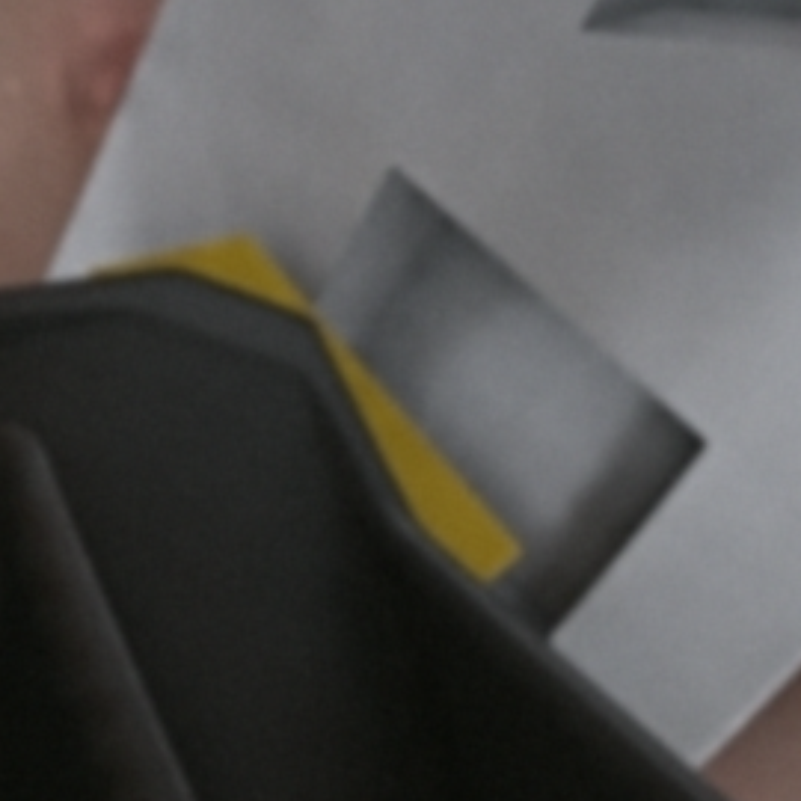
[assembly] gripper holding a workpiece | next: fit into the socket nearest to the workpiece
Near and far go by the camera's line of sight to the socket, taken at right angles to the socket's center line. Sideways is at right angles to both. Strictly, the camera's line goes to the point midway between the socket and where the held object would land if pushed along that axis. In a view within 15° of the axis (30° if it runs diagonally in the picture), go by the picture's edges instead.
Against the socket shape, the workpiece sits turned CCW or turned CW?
CW
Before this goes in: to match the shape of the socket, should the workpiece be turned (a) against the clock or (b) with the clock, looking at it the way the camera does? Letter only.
a
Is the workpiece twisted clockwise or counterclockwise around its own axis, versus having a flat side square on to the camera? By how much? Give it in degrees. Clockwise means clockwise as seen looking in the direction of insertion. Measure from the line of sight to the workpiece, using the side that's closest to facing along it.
14 deg counterclockwise
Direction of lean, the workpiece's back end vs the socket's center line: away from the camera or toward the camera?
Toward
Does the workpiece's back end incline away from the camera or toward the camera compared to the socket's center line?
Toward
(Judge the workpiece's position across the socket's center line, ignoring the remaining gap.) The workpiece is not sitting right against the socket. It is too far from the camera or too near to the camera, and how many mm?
Too far from the camera, by 9 mm.
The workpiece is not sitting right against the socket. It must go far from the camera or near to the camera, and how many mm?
Near to the camera, by 9 mm.
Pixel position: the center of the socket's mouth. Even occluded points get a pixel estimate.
[445, 447]
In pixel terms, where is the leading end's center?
[254, 512]
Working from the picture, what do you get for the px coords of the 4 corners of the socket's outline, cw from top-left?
[392, 162], [709, 442], [490, 707], [235, 443]
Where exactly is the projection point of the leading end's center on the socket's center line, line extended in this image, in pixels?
[340, 504]
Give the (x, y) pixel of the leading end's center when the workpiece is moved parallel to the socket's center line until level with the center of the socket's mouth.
[362, 459]
